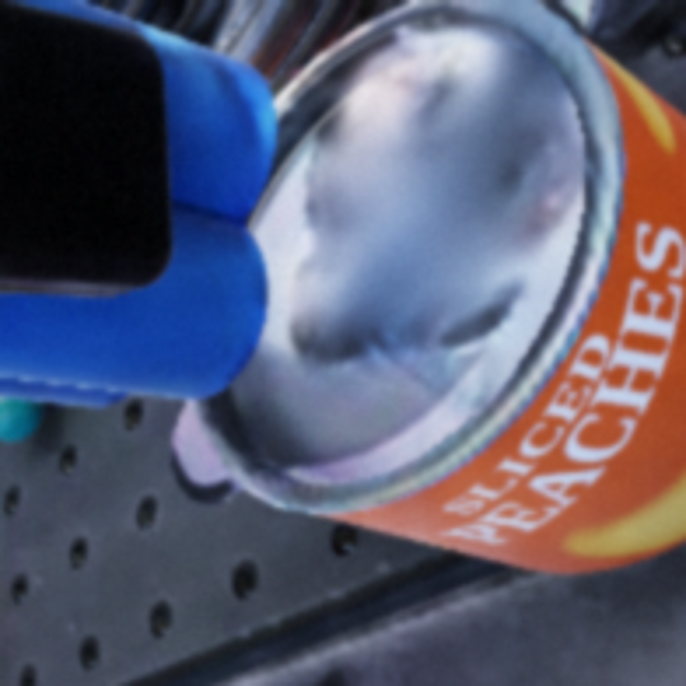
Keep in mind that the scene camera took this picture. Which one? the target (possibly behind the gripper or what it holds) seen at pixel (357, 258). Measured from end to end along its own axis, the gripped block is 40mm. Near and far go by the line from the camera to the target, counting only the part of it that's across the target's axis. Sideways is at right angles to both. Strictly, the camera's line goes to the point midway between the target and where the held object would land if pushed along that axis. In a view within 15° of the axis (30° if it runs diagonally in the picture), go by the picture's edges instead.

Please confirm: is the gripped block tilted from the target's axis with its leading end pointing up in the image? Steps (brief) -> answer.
Leading end at [156, 246]
10 mm back along its center line: [89, 232]
If it were straight, that would be at [90, 219]
The difference has a component of 11.6 px down in the image
At about 9.3 px/mm, that's 11.6 / 9.3 = 1.2 mm
Its tail end leans asin(1.2 / 10) = 7° that way, so its leading end points up in the image
Answer: yes
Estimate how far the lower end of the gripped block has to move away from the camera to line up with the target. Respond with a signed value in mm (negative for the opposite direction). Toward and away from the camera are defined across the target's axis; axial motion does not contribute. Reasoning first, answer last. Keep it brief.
Leading end at [156, 246], target at [357, 258]
Gap along the axis ≈ 25.7 mm
Pushed straight in, it lands at [302, 307]
Its miss has a component of 26.7 px farther from the camera
Scale that way ≈ 5.59 px/mm
Offset = 26.7 / 5.59 = 4.8 mm
Answer: -4.8
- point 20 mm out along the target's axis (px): [245, 205]
